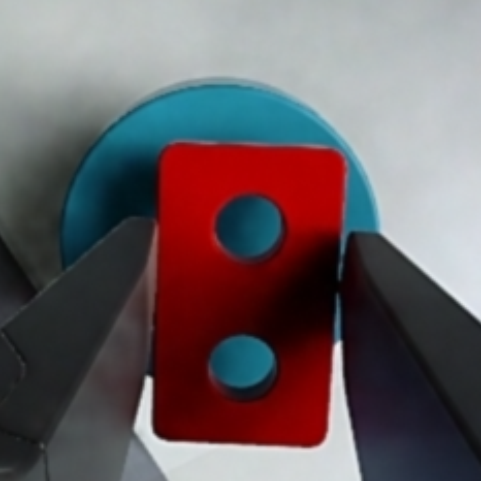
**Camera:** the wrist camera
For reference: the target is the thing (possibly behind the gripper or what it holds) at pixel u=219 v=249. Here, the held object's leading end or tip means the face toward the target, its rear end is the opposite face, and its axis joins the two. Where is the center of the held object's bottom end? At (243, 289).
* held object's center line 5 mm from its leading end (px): (245, 297)
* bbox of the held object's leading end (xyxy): [153, 139, 340, 431]
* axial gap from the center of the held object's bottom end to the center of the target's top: 1.11 cm
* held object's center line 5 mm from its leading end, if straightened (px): (245, 301)

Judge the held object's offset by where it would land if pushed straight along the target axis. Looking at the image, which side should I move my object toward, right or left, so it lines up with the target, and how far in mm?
Left, 3.3 mm

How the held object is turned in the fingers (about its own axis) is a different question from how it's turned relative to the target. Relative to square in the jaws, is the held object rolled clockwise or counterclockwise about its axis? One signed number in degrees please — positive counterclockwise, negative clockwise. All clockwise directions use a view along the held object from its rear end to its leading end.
+1

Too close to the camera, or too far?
Too far.

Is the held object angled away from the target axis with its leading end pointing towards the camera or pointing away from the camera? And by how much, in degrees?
away, 7°

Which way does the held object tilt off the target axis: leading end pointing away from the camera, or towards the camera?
away
